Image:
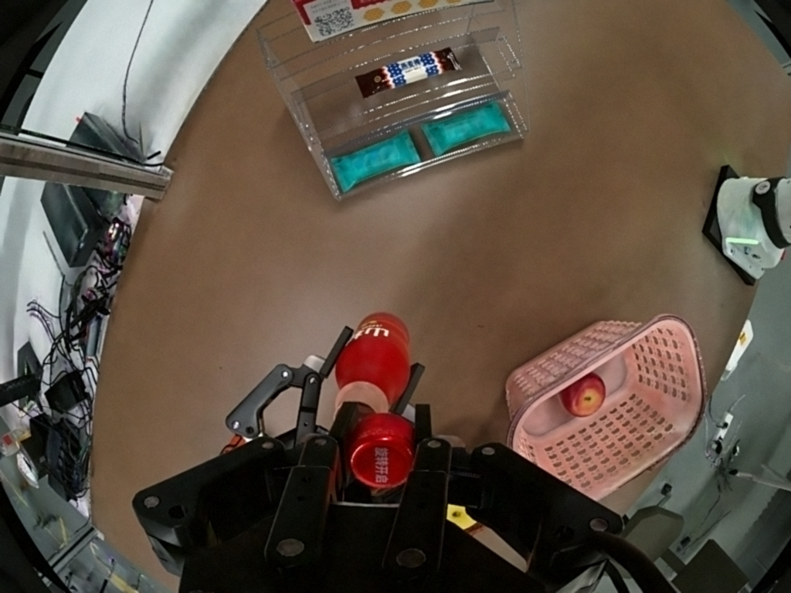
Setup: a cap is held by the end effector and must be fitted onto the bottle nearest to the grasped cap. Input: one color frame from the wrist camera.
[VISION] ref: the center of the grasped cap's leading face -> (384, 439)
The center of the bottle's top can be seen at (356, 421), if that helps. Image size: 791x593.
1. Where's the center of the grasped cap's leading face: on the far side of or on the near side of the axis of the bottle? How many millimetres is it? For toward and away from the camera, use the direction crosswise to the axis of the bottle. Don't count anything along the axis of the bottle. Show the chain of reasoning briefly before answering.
Leading end at (384, 439), bottle at (356, 421)
Gap along the axis ≈ 18.1 mm
Pushed straight on, it lands at (387, 420)
Its miss has a component of 8.3 px to the near side
Scale that way ≈ 1.77 px/mm
Offset = 8.3 / 1.77 = 4.7 mm
So: 4.7 mm to the near side
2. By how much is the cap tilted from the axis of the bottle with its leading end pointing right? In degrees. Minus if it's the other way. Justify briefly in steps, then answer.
Leading end at (384, 439)
10 mm back along its center line: (383, 452)
If it were straight, that would be at (382, 451)
The difference has a component of 0.8 px right
At about 2.43 px/mm, that's 0.8 / 2.43 = 0.3 mm
Its tail end leans asin(0.3 / 10) = 2° that way, so its leading end points left
So: -2
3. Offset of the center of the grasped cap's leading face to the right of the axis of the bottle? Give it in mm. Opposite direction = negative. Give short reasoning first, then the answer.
Leading end at (384, 439), bottle at (356, 421)
Gap along the axis ≈ 18.1 mm
Pushed straight on, it lands at (387, 420)
Its miss has a component of 29.6 px right
Scale that way ≈ 2.06 px/mm
Offset = 29.6 / 2.06 = 14.4 mm
So: 14.4
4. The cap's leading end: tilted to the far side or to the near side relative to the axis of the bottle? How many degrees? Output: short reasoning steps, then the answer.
If it were straight, the cap would be seen about 31° from end-on
It's seen about 34° from end-on
Its tail end leans 34 - 31 = 3° to the far side, so its leading end points to the near side
So: 3 degrees to the near side
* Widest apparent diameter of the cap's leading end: 64 px
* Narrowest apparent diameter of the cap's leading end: 52 px
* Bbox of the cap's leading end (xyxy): [352, 411, 416, 463]
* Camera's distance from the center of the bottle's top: 17.5 cm
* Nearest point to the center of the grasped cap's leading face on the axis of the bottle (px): (350, 439)
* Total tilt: 3 degrees
